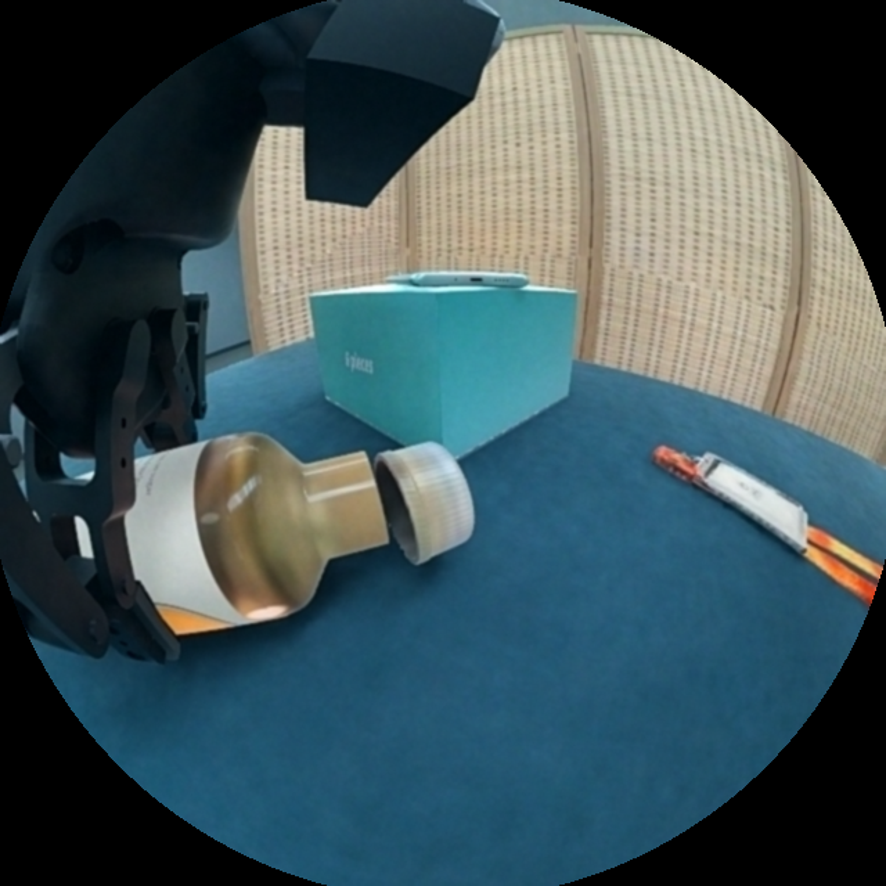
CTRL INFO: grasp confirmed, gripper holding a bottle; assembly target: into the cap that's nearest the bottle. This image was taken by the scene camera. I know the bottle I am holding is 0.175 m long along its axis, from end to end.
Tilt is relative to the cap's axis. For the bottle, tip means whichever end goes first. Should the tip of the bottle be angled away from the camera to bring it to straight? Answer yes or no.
yes
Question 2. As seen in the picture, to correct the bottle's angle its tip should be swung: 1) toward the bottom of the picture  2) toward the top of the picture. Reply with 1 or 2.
2
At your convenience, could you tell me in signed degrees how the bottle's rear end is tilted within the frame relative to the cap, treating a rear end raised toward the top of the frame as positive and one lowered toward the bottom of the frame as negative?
+3.6°
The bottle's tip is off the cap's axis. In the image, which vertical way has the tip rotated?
Down
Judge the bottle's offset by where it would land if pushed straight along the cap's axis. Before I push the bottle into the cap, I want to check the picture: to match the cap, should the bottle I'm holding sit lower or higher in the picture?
lower
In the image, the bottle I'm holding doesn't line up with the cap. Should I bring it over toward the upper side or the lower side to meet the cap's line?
lower
